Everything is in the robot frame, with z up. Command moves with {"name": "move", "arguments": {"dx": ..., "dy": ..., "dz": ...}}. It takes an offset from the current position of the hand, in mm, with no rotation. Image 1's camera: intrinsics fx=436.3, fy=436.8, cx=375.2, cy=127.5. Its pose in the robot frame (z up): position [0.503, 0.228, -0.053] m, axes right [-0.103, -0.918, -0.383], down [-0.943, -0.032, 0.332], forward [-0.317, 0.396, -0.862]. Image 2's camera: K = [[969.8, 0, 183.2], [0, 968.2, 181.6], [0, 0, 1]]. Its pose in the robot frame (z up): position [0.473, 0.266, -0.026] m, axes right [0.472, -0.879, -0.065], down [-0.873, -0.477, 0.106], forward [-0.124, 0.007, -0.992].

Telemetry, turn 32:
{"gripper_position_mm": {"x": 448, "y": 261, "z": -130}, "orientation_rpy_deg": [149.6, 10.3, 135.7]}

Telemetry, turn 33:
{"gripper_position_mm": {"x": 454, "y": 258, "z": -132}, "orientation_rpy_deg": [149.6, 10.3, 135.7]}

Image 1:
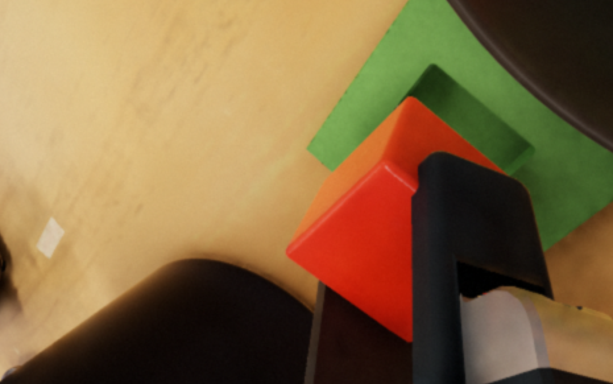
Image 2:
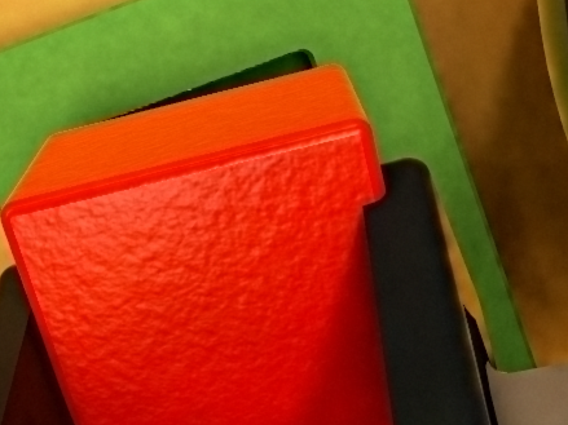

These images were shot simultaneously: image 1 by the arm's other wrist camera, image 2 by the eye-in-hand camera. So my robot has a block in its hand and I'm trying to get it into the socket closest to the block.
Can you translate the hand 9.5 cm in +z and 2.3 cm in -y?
{"name": "move", "arguments": {"dx": 0, "dy": -23, "dz": 95}}
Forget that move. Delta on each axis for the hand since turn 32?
{"x": 6, "y": -3, "z": -2}
